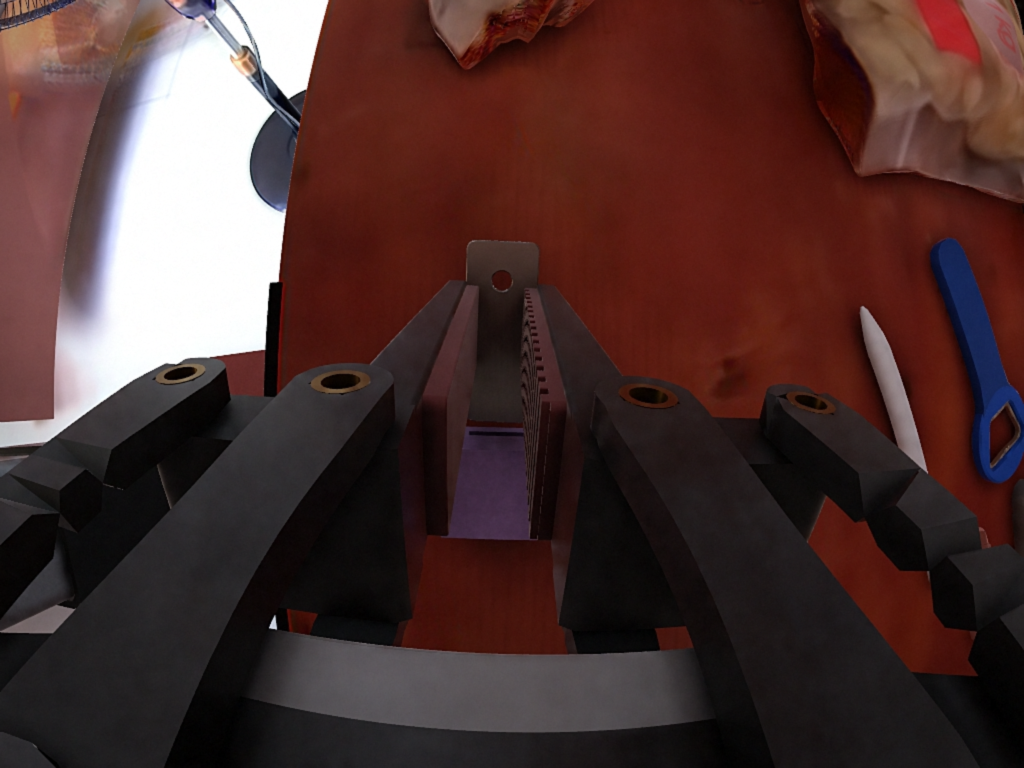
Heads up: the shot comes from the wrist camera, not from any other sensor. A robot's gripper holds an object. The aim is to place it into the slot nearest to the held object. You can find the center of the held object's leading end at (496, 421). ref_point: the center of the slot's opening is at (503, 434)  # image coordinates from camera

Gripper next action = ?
Move the object 2 mm right. Then push it straight in.
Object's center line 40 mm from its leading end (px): (502, 273)
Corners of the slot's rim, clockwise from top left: (469, 431), (538, 432), (539, 436), (468, 435)
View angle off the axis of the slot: 65.4 degrees
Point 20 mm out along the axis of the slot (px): (505, 364)
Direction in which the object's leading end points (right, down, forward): [-0.04, 0.94, 0.32]
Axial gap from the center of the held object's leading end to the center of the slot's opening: 4 mm
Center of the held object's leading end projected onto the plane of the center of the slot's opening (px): (496, 434)
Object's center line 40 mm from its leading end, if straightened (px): (499, 272)
